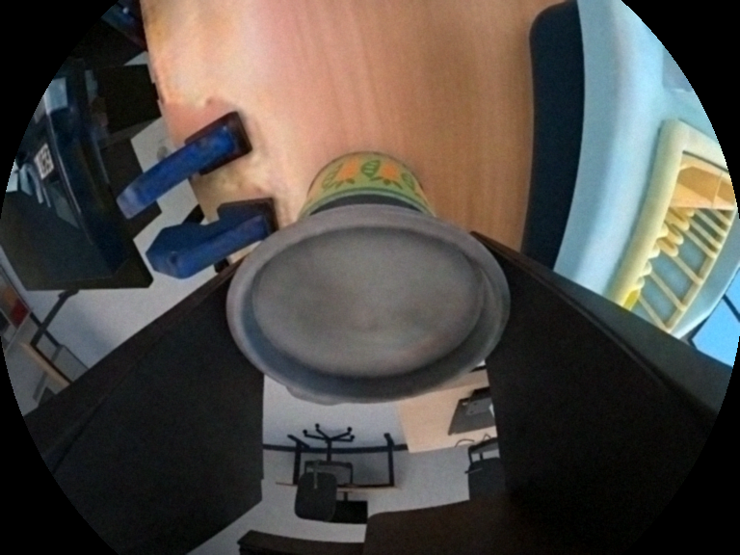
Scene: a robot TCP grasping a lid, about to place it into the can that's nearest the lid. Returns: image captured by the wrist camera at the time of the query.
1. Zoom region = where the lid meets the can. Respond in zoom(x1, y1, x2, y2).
zoom(190, 40, 620, 470)
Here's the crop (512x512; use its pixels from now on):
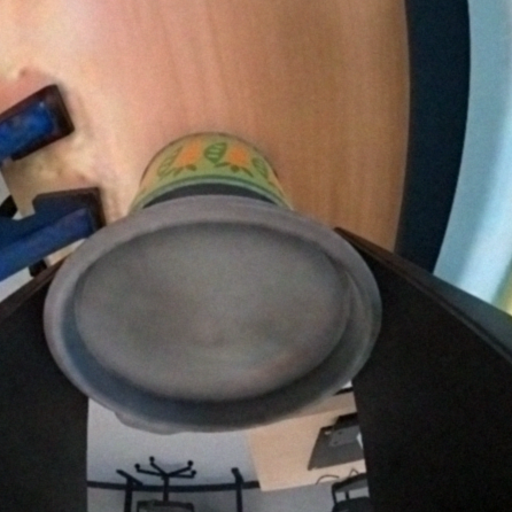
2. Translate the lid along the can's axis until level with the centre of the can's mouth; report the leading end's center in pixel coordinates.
(211, 242)
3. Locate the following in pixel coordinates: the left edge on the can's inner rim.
(117, 276)
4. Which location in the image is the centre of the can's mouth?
(211, 274)
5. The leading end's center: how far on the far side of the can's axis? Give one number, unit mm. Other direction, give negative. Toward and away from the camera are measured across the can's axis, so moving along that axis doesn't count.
-11.9
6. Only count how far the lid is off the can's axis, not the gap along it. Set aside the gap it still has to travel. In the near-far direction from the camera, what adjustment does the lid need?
Move it farther from the camera.
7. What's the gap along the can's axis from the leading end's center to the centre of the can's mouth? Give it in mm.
33.0 mm
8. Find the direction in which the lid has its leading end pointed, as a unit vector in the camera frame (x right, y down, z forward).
[-0.03, -0.63, 0.78]
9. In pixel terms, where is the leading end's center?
(213, 328)
